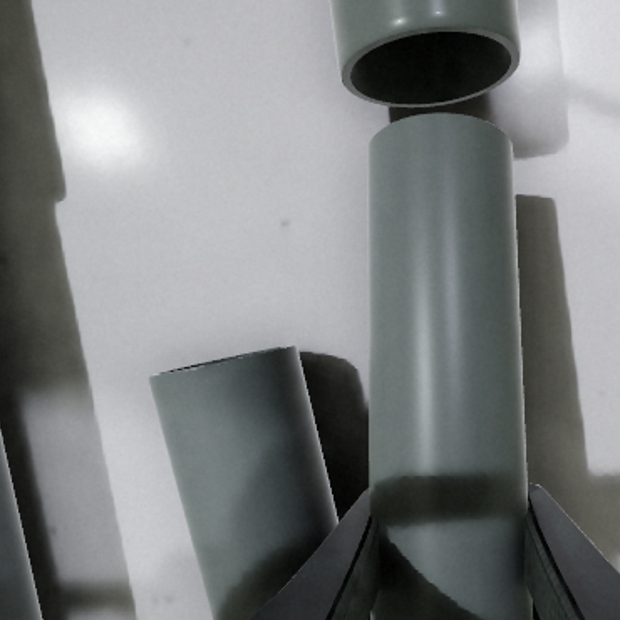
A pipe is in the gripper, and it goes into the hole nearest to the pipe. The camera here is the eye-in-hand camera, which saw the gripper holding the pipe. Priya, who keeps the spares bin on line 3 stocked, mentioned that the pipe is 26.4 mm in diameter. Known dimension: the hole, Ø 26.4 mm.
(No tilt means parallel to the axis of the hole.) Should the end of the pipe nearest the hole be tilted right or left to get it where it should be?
left
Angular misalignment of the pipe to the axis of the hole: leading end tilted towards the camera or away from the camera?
away
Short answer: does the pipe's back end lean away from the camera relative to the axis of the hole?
no
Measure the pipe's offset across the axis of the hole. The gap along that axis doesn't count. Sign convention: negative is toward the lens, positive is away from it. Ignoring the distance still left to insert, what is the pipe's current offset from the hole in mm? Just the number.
1.6
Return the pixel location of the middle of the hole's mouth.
(431, 72)
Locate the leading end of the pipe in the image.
(440, 153)
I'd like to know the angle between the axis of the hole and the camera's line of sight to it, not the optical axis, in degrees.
68°
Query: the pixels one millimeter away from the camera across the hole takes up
2.4
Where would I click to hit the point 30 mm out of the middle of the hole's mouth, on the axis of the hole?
(450, 243)
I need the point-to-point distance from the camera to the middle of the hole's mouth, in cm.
10.6 cm
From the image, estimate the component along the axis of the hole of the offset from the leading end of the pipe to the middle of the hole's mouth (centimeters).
1.36 cm
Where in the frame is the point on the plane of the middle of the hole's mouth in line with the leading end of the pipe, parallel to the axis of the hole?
(431, 76)
